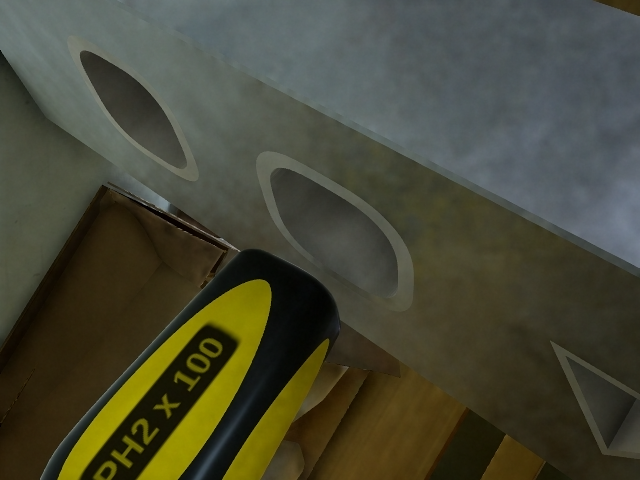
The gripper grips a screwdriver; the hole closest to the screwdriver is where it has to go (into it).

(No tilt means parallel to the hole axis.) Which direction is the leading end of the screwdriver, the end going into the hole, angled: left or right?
left
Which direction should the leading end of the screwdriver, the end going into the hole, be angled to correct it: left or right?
right
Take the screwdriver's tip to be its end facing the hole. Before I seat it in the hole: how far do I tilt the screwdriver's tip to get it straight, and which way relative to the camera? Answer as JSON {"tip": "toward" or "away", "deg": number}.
{"tip": "toward", "deg": 3}
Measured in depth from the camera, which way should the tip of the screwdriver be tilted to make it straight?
Toward the camera
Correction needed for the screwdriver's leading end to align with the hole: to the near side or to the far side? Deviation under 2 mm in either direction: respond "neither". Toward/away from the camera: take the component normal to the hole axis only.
near side
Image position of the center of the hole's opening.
[333, 235]
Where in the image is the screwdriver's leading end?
[298, 281]
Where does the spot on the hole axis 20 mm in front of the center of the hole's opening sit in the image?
[254, 321]
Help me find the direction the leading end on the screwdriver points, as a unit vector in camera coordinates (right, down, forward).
[0.54, -0.74, 0.40]
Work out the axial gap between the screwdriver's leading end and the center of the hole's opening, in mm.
6.2
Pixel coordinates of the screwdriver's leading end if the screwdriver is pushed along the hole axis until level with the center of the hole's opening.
[319, 258]
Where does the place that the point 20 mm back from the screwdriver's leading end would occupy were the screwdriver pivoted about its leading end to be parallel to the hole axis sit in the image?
[225, 362]
